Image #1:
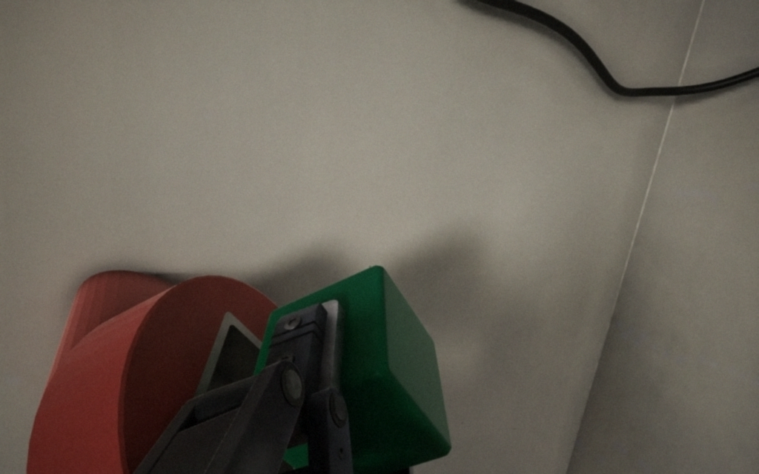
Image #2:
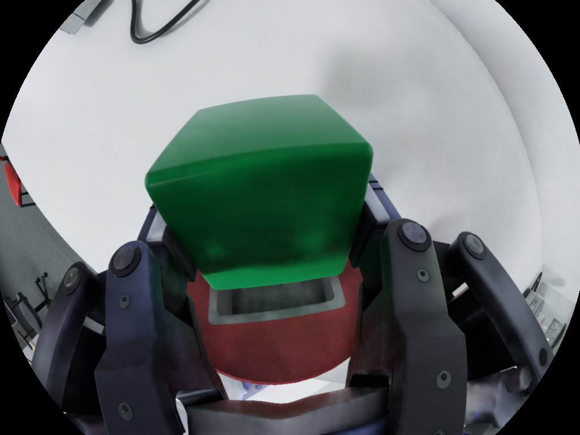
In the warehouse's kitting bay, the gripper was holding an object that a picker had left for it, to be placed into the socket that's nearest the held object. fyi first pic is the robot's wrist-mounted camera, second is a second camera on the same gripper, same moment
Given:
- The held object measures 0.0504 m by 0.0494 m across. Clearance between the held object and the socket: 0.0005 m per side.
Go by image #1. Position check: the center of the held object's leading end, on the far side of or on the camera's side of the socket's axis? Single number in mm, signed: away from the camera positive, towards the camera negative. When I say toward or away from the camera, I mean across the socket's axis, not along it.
5
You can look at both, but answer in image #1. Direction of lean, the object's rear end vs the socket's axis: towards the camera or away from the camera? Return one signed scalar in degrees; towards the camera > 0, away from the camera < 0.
-0.3
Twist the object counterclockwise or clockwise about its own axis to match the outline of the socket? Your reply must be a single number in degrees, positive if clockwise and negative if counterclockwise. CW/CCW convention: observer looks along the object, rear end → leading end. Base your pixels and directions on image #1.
-0.9
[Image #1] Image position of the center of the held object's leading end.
[295, 397]
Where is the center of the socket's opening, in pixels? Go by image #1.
[257, 413]
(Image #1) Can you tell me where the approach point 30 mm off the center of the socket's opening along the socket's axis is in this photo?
[325, 386]
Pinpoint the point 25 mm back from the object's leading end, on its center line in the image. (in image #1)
[352, 376]
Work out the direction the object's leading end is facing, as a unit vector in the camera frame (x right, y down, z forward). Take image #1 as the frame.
[-0.88, 0.41, 0.24]
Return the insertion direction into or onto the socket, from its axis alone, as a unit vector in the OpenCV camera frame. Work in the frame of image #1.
[-0.88, 0.42, 0.24]
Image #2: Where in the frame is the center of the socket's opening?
[269, 259]
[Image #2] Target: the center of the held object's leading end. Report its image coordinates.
[272, 233]
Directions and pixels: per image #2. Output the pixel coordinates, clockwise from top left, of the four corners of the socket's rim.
[222, 226], [310, 213], [336, 299], [216, 315]
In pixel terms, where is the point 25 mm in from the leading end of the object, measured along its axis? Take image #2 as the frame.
[264, 186]
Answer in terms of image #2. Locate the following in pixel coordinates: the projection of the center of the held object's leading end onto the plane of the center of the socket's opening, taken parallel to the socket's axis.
[276, 251]
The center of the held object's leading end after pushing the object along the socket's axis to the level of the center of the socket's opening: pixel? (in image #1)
[265, 409]
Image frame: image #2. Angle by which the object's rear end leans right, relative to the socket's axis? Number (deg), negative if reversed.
0.5
